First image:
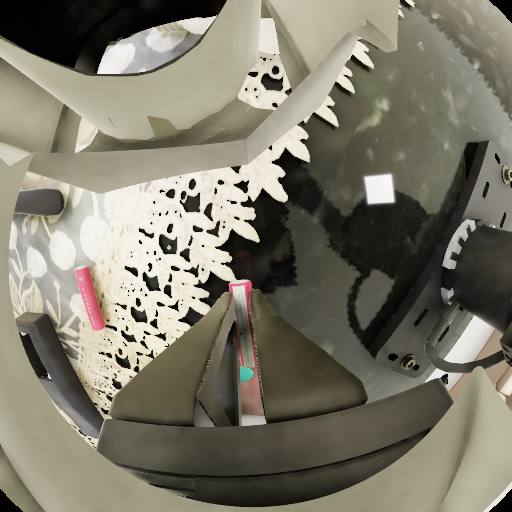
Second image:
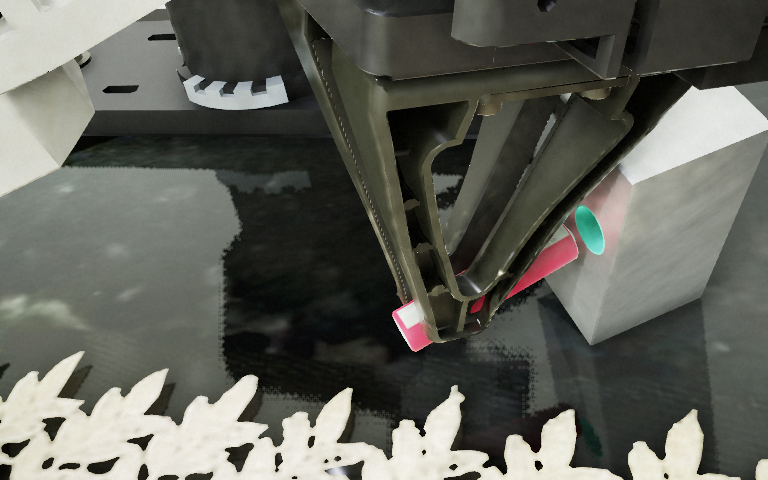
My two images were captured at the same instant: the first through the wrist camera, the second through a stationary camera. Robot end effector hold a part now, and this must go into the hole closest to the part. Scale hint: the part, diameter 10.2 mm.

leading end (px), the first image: (251, 365)
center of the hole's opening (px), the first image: (242, 374)
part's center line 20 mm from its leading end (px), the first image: (246, 330)
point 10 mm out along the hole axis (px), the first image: (239, 359)
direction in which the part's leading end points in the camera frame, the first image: [0.12, 0.99, 0.08]
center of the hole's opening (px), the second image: (589, 229)
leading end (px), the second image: (570, 235)
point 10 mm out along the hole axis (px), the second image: (549, 246)
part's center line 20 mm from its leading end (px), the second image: (495, 278)
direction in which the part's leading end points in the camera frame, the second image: [0.87, -0.49, 0.09]
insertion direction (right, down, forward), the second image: [0.91, -0.36, 0.20]
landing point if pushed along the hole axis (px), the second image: (577, 232)
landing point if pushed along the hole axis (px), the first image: (251, 367)

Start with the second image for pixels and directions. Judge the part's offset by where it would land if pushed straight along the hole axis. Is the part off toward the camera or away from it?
away

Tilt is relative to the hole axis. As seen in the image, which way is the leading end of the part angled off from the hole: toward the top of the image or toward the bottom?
top

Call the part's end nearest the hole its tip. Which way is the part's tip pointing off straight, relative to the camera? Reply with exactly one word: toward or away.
toward

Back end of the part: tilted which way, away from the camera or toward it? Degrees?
Away from the camera, 7°

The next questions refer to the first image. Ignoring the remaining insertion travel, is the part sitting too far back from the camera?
Yes.

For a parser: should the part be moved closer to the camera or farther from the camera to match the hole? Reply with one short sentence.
It should be moved closer to the camera.
